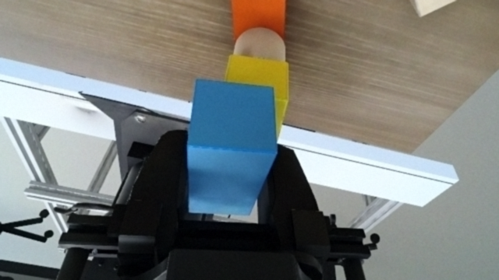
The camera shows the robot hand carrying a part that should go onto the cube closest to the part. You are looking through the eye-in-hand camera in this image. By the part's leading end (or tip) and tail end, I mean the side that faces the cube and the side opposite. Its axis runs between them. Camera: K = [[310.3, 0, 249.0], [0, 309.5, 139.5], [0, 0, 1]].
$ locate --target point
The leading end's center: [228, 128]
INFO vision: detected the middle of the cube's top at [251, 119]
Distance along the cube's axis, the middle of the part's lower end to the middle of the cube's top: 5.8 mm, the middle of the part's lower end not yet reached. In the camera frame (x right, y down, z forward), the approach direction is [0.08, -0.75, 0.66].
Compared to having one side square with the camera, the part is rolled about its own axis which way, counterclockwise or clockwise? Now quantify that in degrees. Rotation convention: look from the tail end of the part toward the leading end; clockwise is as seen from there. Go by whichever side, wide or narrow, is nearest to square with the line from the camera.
clockwise, 4°

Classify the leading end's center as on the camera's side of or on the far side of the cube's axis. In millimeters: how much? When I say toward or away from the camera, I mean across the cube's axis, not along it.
far side, 2.4 mm

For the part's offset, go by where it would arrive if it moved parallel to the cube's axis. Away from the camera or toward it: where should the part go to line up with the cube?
Toward it

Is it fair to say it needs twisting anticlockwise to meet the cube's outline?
Yes

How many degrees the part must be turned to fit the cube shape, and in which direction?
4° counterclockwise

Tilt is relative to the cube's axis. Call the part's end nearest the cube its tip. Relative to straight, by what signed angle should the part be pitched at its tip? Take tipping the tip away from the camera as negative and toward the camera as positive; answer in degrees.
-8°

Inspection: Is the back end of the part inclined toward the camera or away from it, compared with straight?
The back end is inclined 8° away from the camera.

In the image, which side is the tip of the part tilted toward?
Left

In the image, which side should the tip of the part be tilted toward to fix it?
Right

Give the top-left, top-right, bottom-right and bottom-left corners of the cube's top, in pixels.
[221, 90], [289, 99], [278, 144], [219, 136]

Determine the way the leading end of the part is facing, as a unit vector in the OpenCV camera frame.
[0.00, -0.84, 0.55]

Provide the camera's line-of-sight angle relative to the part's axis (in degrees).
55°

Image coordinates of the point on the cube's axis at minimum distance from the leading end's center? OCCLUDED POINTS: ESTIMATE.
[250, 128]

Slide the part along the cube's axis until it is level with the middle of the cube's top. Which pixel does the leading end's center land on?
[230, 119]
